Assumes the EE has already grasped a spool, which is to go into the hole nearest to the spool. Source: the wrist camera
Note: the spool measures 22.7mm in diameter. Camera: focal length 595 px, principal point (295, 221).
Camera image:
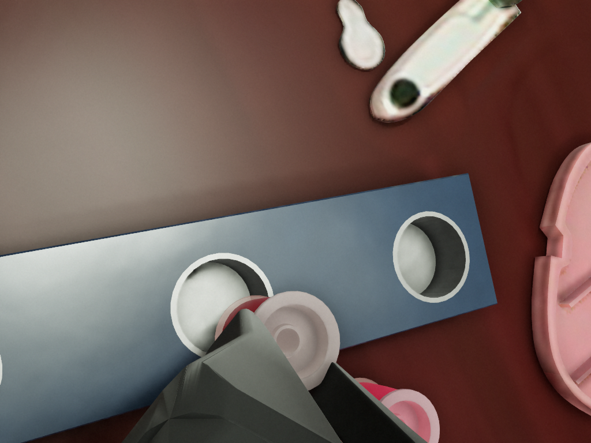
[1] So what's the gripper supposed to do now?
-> Move the spool 7.4 mm toward the top of the picture and 9.3 mm nearer to the camera. Then push it straight in.

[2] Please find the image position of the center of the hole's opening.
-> (224, 306)

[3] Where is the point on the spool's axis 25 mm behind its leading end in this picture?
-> (290, 341)

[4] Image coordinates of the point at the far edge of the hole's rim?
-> (269, 311)

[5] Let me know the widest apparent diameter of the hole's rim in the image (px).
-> 97 px

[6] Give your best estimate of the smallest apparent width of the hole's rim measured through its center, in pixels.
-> 92 px

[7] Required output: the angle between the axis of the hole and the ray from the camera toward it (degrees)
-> 16°

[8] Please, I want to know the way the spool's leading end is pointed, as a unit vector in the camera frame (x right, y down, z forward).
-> [-0.38, 0.15, 0.91]

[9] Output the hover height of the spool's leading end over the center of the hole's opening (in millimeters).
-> 1.4 mm

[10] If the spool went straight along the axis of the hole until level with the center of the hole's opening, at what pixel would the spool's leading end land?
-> (253, 338)

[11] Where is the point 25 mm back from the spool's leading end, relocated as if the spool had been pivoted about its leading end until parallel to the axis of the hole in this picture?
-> (290, 344)

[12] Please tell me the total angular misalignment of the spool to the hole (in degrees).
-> 2°
